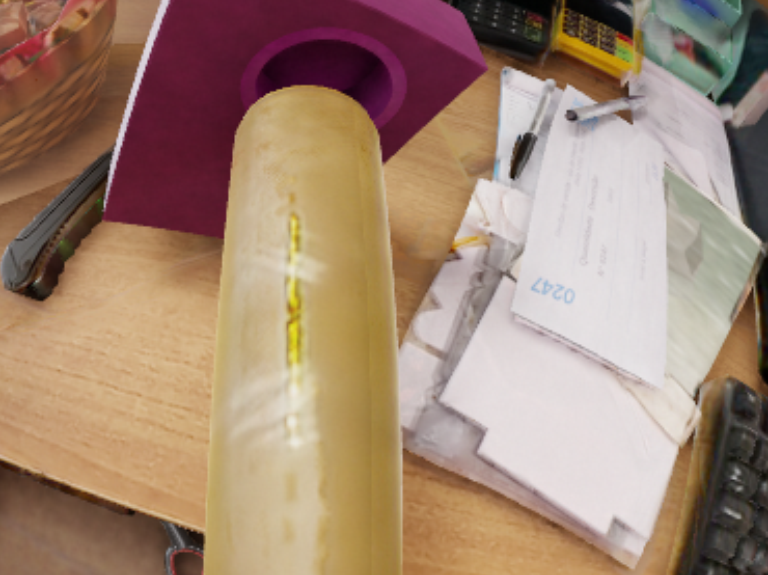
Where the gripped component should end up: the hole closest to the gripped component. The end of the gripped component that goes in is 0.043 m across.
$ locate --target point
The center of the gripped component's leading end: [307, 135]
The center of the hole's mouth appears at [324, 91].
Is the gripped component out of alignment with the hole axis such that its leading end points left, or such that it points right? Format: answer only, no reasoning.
Right

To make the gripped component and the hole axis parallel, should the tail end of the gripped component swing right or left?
Right

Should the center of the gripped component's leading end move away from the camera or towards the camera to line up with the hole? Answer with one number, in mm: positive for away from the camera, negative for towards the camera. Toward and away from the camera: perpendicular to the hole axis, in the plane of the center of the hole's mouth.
1.0

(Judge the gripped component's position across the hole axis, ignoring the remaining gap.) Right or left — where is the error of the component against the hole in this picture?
Left

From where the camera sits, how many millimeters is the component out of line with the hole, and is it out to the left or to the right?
6.8 mm, to the left

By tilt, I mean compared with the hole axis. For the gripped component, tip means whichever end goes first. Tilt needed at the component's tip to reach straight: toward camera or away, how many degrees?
Toward, 3°

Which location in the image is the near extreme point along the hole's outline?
[319, 39]

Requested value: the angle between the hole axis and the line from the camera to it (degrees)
41°

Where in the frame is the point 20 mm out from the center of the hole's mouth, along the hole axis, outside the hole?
[329, 131]

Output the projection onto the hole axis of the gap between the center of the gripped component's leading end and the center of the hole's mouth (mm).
21.7 mm

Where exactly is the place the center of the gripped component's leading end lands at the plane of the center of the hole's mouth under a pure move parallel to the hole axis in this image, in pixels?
[303, 91]

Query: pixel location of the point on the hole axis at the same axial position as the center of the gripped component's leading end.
[329, 135]
